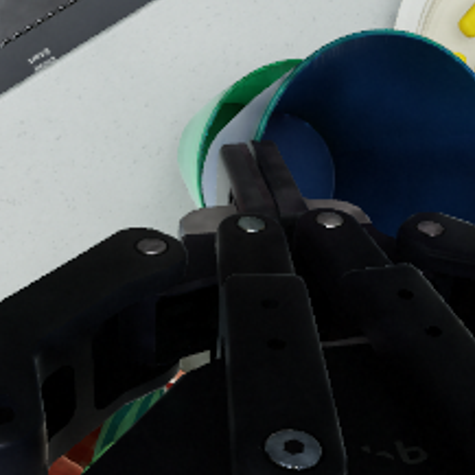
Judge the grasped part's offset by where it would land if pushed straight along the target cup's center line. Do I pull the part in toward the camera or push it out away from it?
Push it out away from the camera, 11.9 mm.

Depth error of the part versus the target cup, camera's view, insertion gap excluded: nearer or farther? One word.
nearer

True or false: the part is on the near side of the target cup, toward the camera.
True

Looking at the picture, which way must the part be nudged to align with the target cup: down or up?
Up

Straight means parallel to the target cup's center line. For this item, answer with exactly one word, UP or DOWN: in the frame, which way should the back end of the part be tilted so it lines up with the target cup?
DOWN
